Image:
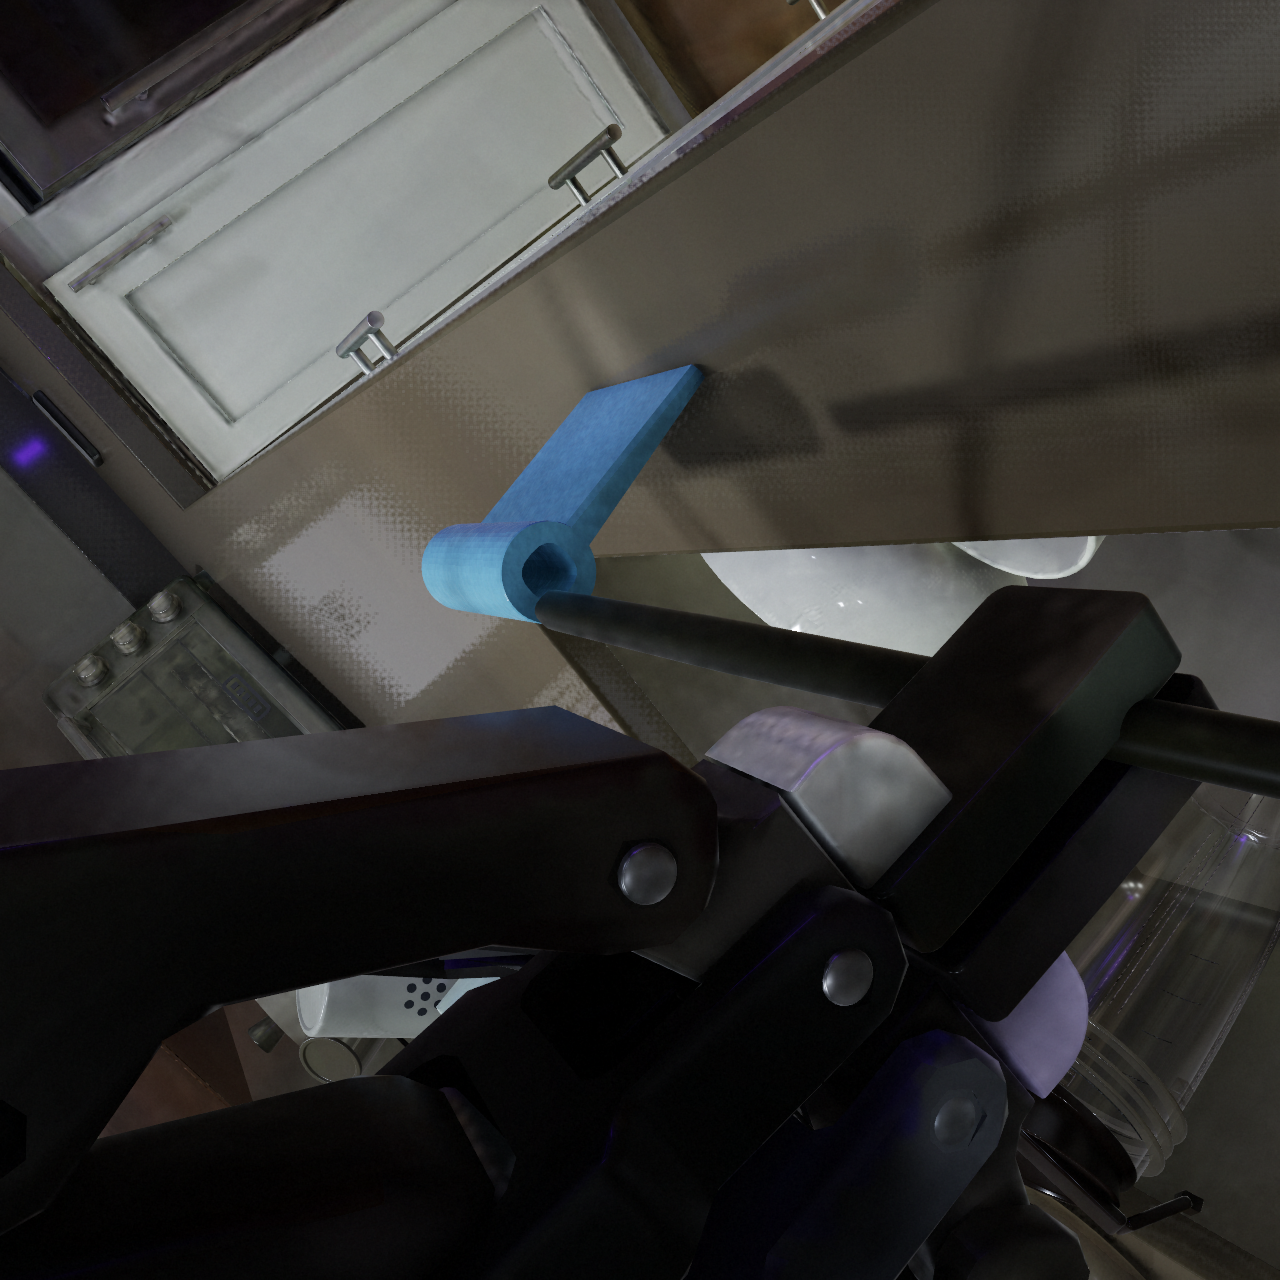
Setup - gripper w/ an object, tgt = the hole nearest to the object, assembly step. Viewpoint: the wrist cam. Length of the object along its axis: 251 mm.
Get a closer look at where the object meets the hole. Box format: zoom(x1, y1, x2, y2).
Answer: zoom(440, 500, 650, 710)
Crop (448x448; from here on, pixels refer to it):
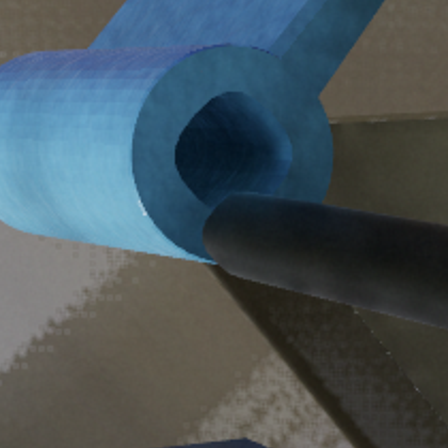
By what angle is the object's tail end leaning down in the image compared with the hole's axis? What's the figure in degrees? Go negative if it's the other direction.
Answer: +1
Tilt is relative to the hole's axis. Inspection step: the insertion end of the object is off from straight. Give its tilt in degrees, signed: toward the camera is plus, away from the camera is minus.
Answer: -3°
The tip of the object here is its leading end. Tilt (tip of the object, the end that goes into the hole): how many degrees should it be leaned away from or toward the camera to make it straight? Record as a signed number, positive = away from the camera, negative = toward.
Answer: -3°
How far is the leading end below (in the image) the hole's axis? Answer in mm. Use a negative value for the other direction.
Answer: +8
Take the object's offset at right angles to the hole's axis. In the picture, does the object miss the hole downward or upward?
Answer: It misses downward in the picture.
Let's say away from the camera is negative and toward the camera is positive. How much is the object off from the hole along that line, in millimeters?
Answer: +2 mm
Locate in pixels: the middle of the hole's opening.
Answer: (234, 154)
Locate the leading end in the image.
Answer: (238, 233)
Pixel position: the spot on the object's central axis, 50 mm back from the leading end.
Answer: (432, 273)
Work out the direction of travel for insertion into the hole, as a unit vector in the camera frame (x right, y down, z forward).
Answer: [-0.44, -0.07, 0.89]
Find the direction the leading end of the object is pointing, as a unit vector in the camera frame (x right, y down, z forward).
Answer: [-0.39, -0.09, 0.92]
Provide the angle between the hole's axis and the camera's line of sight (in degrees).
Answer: 22°
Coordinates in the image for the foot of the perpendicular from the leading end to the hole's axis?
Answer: (266, 156)
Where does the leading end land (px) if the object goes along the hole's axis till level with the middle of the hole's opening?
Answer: (206, 229)
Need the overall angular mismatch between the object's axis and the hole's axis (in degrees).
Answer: 4°
